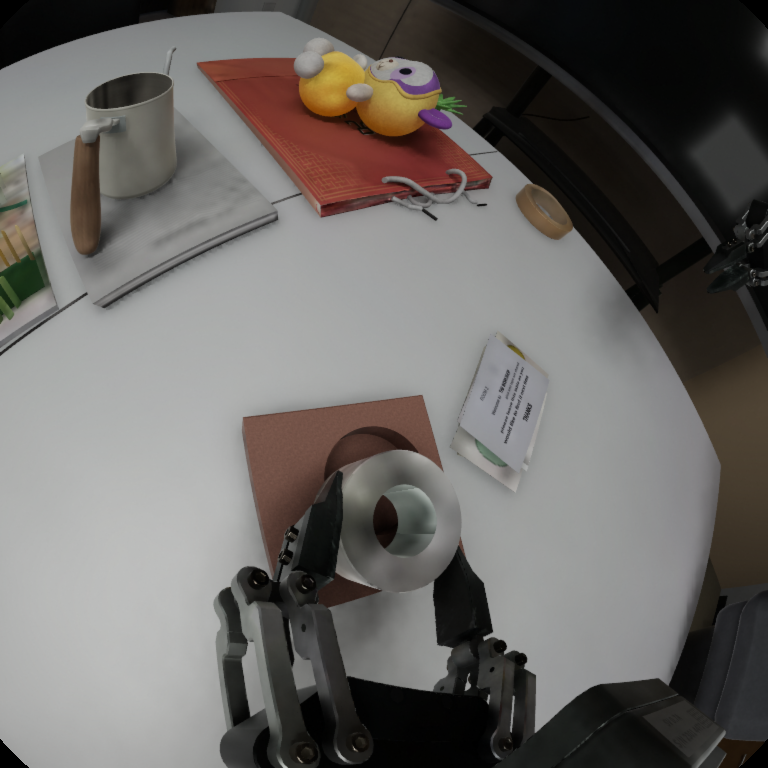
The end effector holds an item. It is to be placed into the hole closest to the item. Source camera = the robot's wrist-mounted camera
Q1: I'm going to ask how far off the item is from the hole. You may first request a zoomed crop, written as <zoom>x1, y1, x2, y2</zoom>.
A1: <zoom>210, 390, 510, 690</zoom>
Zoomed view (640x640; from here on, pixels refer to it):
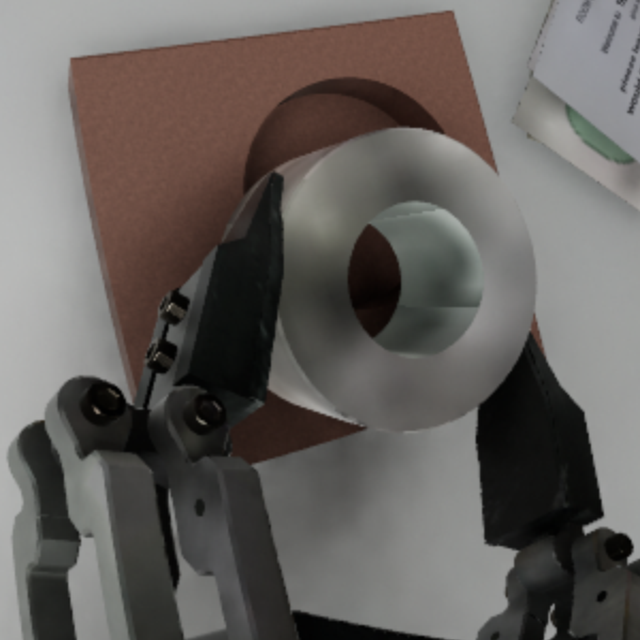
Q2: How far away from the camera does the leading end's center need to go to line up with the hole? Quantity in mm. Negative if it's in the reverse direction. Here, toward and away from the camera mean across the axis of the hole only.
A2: 18.9
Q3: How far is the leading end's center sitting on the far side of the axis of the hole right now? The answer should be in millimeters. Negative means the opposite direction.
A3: -18.9
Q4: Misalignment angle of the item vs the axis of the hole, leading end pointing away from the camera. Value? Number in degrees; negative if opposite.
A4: -7
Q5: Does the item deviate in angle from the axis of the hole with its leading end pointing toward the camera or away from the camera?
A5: toward
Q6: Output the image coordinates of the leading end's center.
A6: [343, 281]
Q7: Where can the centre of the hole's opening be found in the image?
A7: [359, 191]
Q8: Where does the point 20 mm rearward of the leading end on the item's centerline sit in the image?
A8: [386, 280]
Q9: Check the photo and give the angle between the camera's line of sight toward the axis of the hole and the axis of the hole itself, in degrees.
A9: 23
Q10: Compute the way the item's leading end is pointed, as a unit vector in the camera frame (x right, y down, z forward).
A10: [-0.49, 0.33, 0.80]
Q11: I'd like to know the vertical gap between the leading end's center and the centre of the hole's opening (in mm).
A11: 24.2
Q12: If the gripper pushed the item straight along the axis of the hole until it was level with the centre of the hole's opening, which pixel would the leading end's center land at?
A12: [310, 282]
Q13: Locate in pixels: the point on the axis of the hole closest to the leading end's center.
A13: [396, 179]
